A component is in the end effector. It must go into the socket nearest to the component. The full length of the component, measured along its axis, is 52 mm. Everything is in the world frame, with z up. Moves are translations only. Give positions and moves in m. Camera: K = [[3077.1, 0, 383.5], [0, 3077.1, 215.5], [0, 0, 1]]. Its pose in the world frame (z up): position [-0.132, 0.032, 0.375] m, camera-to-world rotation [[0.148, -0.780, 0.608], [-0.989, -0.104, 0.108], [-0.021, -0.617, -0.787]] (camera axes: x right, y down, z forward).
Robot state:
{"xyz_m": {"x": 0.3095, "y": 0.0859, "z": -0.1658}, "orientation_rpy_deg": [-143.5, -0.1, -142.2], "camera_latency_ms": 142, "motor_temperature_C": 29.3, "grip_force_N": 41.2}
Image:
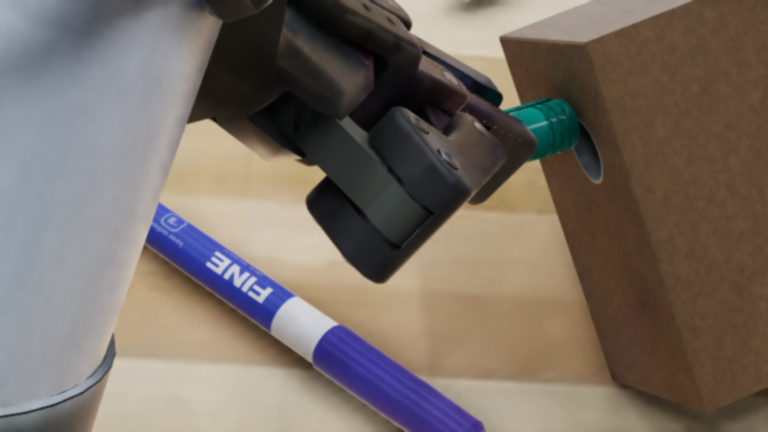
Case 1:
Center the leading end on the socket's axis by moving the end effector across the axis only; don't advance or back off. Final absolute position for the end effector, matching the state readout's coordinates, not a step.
{"x": 0.3039, "y": 0.0821, "z": -0.1687}
